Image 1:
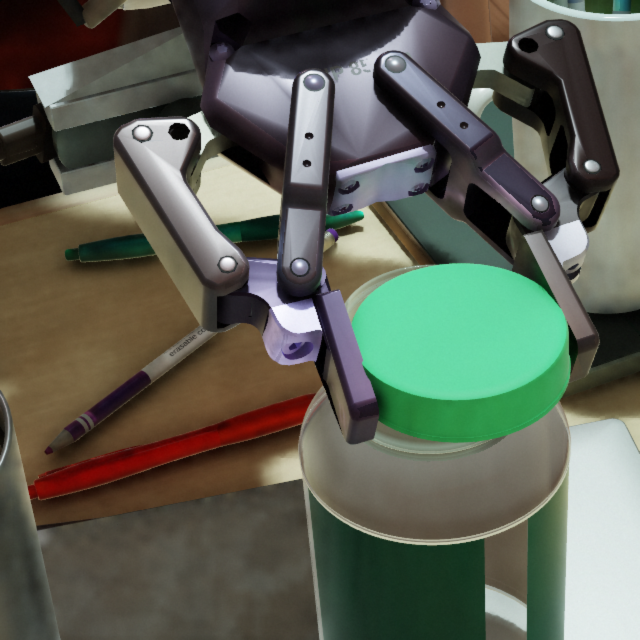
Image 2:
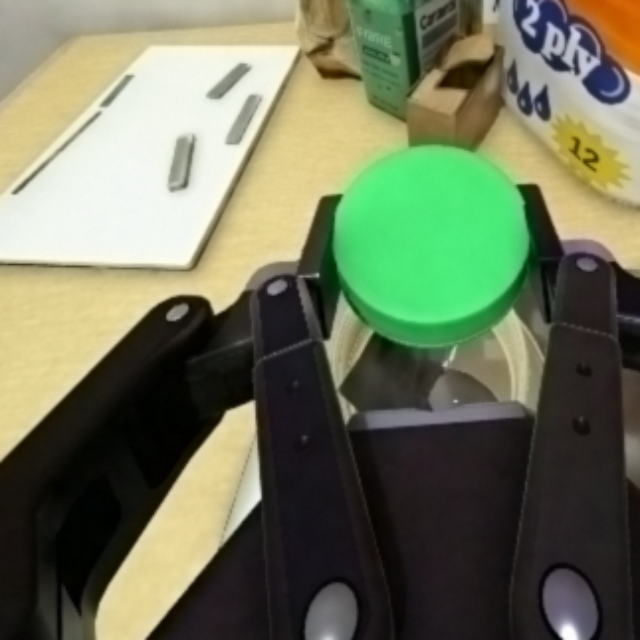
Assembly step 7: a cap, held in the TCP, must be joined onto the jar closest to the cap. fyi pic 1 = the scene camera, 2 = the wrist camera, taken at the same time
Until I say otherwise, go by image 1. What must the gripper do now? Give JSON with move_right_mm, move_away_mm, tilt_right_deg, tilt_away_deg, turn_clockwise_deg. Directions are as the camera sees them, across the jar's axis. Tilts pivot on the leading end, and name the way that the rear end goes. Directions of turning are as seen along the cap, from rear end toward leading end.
{"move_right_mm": -7.8, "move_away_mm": 26.4, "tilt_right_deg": 0, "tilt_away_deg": 0, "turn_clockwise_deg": 0}
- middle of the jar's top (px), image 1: (429, 319)
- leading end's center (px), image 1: (459, 367)
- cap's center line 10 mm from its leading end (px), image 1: (458, 338)
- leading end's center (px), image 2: (432, 242)
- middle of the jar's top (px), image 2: (429, 346)
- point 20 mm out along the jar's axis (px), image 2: (425, 315)
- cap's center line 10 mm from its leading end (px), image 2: (431, 224)
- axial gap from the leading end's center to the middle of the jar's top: 5.0 mm
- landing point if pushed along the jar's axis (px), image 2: (432, 250)
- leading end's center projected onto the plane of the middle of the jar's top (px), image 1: (459, 380)
